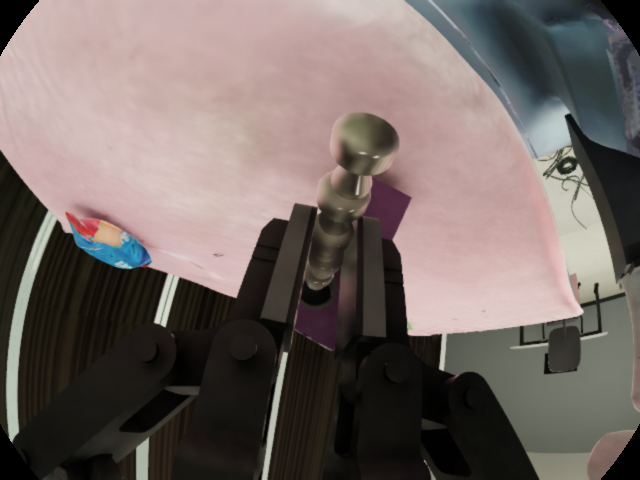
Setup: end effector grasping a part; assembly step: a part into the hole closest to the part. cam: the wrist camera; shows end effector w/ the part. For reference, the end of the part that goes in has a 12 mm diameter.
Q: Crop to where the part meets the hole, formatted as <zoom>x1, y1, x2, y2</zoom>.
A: <zoom>260, 220, 360, 320</zoom>
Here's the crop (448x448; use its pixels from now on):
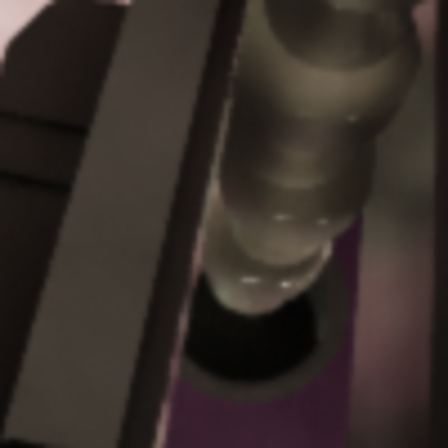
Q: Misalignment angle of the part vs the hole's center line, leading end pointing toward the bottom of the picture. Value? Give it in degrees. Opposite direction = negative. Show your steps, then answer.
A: Leading end at (250, 276)
50 mm back along its center line: (328, 27)
If it were straight, that would be at (276, 62)
The difference has a component of 37.8 px toward the top of the picture
At about 15.4 px/mm, that's 37.8 / 15.4 = 2.5 mm
Its rear end leans asin(2.5 / 50) = 3° that way, so its leading end points toward the bottom of the picture
Answer: 3
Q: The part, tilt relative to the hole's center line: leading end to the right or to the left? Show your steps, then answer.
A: Leading end at (250, 276)
50 mm back along its center line: (328, 27)
If it were straight, that would be at (276, 62)
The difference has a component of 53.1 px to the right
At about 17.08 px/mm, that's 53.1 / 17.08 = 3.1 mm
Its rear end leans asin(3.1 / 50) = 4° that way, so its leading end points to the left
Answer: left
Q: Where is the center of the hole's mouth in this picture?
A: (247, 302)
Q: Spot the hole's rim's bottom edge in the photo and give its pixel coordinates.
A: (246, 383)
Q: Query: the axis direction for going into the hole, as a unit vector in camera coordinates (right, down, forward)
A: [-0.05, 0.40, 0.91]
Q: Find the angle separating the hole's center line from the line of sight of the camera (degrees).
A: 13
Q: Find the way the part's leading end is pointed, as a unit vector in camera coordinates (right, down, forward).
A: [-0.11, 0.44, 0.89]
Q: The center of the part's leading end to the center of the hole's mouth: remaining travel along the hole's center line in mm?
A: Hard to tell when looking along the axis: roughly 7 to 21 mm. A look from the side would settle it.
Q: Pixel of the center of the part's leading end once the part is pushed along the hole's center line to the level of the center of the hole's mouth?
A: (247, 300)
